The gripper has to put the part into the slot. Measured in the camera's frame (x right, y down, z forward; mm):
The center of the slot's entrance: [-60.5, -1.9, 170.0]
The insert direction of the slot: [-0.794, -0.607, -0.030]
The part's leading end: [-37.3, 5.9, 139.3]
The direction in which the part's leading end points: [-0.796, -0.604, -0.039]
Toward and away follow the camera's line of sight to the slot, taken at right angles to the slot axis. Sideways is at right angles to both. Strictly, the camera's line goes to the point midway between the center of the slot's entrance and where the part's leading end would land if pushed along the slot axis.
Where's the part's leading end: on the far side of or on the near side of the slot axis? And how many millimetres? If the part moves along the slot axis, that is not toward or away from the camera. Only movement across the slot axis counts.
32.4 mm to the near side
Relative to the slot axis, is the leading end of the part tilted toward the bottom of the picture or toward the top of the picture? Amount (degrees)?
0 degrees
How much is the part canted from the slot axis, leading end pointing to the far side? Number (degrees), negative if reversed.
0
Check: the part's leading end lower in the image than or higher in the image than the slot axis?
Higher
